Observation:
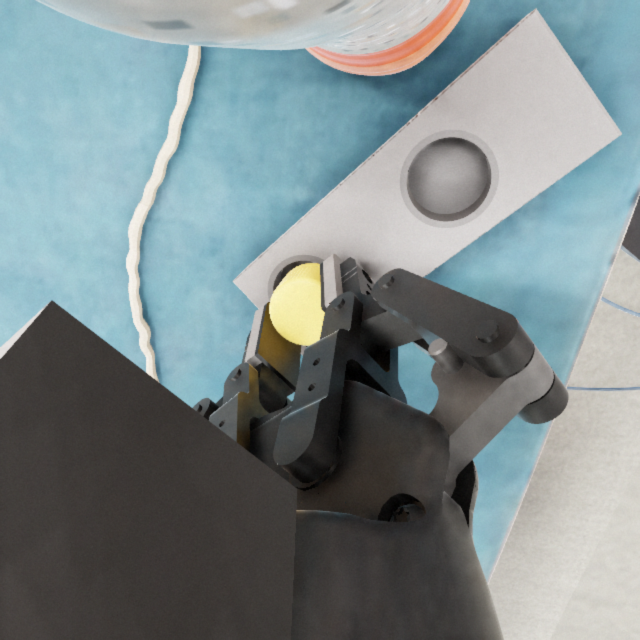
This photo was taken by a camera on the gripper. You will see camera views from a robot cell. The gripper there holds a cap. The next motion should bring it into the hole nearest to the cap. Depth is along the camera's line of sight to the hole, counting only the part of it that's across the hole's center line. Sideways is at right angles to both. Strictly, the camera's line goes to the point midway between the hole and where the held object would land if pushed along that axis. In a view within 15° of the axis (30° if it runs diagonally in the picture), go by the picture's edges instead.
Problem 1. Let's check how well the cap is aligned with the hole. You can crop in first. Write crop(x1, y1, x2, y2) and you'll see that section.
crop(250, 220, 410, 380)
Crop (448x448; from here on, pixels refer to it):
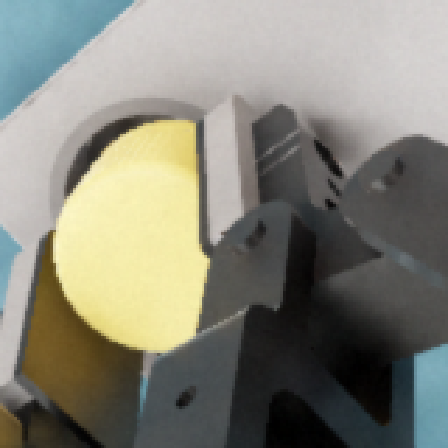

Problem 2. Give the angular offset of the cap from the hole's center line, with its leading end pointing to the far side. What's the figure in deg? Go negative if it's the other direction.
4

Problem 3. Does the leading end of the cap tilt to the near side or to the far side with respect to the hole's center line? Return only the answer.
far side

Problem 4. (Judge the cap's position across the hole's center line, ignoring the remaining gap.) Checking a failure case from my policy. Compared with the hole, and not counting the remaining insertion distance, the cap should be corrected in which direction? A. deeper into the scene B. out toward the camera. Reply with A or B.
A

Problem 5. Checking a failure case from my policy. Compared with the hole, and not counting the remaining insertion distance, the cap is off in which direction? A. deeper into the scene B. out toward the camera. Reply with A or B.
B
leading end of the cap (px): x=178, y=214
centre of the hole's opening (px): x=159, y=207
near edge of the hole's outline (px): x=205, y=128
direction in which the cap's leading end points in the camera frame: [0.17, -0.36, 0.92]
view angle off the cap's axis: 21°
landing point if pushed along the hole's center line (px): x=182, y=207
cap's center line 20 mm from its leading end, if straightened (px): x=147, y=269
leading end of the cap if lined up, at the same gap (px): x=155, y=215
